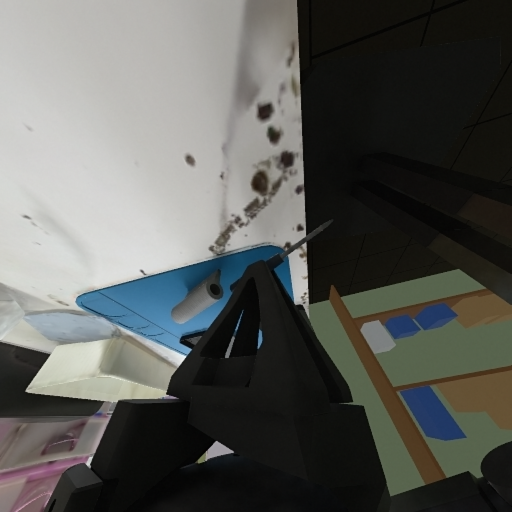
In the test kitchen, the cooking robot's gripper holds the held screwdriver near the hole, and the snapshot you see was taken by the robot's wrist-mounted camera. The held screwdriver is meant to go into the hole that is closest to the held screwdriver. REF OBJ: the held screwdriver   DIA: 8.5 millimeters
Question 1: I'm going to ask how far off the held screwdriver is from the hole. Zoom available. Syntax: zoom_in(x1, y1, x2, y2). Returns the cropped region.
zoom_in(170, 230, 270, 330)
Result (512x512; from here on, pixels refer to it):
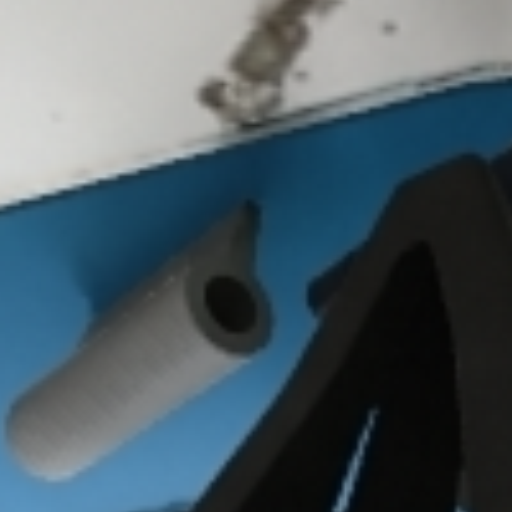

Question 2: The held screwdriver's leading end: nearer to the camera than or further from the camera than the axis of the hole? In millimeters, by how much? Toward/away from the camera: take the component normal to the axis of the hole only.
6.9 mm further

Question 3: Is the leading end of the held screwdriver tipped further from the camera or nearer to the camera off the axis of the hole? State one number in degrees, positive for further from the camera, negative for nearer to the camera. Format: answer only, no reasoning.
-5

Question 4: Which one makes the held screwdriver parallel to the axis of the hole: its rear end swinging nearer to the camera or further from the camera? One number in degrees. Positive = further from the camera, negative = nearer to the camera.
-5

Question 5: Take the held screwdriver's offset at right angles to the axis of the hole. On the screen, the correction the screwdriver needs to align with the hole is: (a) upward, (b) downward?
(a) upward
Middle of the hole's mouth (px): [231, 303]
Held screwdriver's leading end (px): [321, 305]
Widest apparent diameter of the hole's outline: 65 px
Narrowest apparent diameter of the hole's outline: 45 px
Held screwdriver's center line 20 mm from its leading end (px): [421, 238]
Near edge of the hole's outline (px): [211, 316]
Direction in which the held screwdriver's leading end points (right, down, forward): [-0.77, 0.55, 0.31]
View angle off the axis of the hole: 49 degrees
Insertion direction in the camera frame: [-0.75, 0.54, 0.38]
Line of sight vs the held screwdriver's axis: 58 degrees
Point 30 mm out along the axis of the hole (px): [375, 201]

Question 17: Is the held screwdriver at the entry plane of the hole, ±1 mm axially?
No
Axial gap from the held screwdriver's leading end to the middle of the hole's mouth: 8.3 mm
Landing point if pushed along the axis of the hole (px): [285, 329]
